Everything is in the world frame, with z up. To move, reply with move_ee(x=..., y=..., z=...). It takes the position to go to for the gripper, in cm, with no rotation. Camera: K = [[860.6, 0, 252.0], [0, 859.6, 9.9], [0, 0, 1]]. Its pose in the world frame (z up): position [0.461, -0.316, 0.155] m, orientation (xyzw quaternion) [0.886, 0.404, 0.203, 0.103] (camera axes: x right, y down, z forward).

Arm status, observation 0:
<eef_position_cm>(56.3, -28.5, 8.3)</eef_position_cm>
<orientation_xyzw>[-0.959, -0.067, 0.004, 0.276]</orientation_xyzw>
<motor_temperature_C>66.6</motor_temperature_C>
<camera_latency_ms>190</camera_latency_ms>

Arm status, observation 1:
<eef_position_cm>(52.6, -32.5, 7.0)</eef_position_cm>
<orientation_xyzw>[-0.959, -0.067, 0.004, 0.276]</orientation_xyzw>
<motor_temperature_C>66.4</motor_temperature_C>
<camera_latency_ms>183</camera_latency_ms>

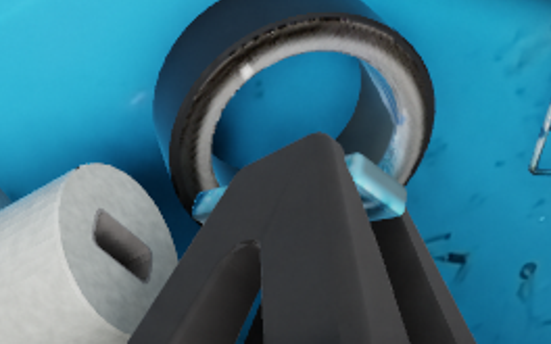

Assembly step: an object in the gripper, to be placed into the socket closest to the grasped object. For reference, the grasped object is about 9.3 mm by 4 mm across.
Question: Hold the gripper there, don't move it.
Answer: move_ee(x=52.6, y=-32.5, z=7.0)
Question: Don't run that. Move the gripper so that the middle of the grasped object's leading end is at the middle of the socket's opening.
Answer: move_ee(x=52.4, y=-33.9, z=6.3)
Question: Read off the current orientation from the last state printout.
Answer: [-0.959, -0.067, 0.004, 0.276]
